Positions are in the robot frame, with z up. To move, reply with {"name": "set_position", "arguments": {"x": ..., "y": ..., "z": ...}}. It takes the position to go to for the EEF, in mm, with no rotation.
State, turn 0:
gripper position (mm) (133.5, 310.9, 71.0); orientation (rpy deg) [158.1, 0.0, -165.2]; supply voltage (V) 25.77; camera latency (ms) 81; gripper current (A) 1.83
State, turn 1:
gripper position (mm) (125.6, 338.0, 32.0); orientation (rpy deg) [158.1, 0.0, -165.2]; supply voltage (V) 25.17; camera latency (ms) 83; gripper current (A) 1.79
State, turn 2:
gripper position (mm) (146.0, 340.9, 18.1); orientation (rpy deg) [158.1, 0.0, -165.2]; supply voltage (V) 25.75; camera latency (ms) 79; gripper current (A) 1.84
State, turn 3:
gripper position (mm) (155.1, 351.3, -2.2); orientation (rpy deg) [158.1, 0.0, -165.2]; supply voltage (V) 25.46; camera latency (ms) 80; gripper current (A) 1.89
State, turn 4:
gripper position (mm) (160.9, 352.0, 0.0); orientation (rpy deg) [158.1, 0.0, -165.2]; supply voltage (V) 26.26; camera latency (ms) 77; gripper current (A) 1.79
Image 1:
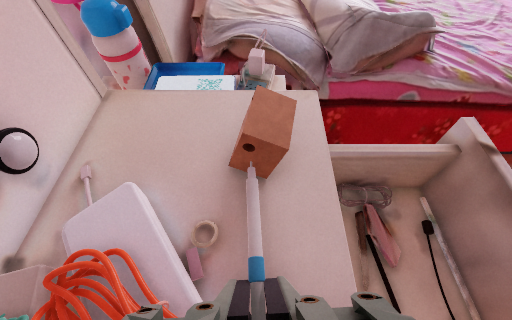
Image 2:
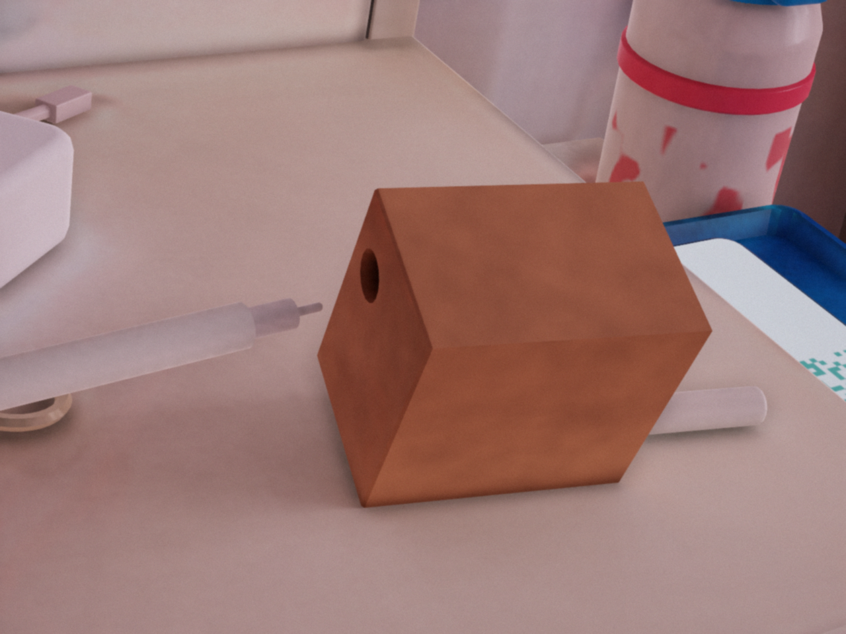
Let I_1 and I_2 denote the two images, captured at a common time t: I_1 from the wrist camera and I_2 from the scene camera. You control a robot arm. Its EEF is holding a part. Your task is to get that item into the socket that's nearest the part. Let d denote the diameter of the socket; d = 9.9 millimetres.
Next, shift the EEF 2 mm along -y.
{"name": "set_position", "arguments": {"x": 160.9, "y": 350.0, "z": 0.0}}
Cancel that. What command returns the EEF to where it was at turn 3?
{"name": "set_position", "arguments": {"x": 155.1, "y": 351.3, "z": -2.2}}
